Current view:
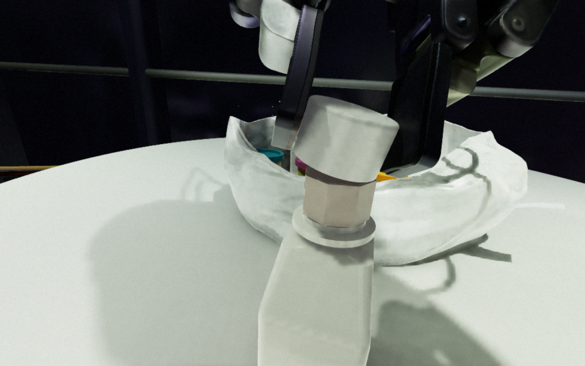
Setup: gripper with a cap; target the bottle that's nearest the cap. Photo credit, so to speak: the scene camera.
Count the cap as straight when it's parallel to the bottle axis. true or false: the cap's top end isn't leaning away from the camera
true
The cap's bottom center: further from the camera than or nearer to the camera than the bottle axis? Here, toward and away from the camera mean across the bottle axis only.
further
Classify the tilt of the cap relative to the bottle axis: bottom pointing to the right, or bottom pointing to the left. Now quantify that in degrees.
left, 13°
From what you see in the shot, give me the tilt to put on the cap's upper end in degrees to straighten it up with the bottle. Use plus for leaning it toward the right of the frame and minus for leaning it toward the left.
-13°
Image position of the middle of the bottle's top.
[339, 172]
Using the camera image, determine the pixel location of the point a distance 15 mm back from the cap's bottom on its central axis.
[350, 118]
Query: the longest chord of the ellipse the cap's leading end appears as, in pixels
88 px
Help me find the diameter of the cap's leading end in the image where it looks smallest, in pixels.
29 px
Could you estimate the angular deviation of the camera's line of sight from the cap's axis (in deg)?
71°
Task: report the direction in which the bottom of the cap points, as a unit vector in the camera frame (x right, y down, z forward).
[-0.26, 0.85, 0.45]
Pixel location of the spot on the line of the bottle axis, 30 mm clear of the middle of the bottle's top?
[351, 78]
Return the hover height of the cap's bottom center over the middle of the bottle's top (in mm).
4 mm
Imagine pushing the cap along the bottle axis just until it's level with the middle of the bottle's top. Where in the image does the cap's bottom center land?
[333, 170]
